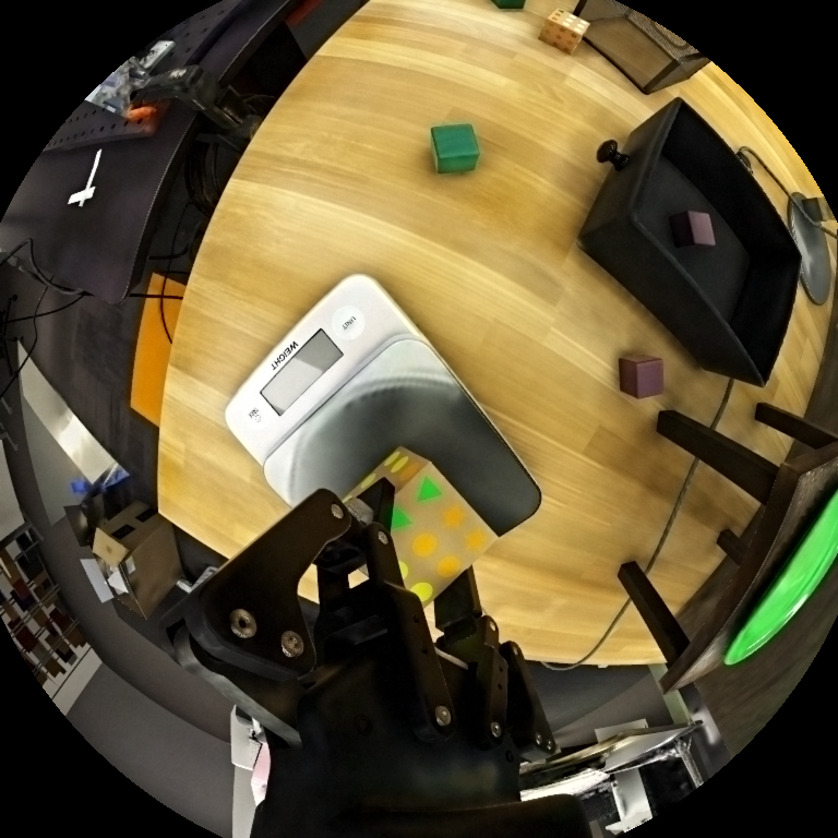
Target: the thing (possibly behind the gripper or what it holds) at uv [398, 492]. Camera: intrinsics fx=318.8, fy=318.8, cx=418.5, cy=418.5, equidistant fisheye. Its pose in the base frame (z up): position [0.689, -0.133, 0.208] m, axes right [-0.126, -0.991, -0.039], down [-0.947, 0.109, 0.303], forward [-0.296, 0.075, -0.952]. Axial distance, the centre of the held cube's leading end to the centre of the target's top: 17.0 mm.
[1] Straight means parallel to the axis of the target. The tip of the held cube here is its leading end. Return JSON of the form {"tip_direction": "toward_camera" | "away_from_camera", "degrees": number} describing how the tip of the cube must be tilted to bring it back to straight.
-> {"tip_direction": "toward_camera", "degrees": 18}
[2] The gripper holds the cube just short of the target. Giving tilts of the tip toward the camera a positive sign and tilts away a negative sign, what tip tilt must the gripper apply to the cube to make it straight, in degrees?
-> +18°
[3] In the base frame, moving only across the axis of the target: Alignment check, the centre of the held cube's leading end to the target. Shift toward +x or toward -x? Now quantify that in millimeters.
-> 1.4 mm +x
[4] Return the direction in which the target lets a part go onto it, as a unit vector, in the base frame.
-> [0.00, 0.00, -1.00]
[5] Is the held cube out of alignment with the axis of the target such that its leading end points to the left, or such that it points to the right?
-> left
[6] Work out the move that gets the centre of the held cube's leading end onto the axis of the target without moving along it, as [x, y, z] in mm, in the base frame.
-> [1.4, 0.2, 0.0]
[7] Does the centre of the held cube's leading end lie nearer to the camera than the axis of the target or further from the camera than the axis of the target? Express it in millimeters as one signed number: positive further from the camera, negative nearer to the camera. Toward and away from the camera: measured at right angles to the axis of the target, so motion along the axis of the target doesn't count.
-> 1.3
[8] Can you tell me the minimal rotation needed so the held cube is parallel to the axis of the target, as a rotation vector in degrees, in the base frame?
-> [-21, -12, 0]
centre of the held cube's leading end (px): (396, 508)
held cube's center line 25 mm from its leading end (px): (407, 522)
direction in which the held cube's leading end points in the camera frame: [-0.29, -0.04, 0.96]
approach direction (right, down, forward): [0.04, -0.30, 0.95]
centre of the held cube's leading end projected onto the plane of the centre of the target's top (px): (399, 494)
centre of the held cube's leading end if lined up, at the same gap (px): (396, 506)
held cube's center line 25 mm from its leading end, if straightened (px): (392, 533)
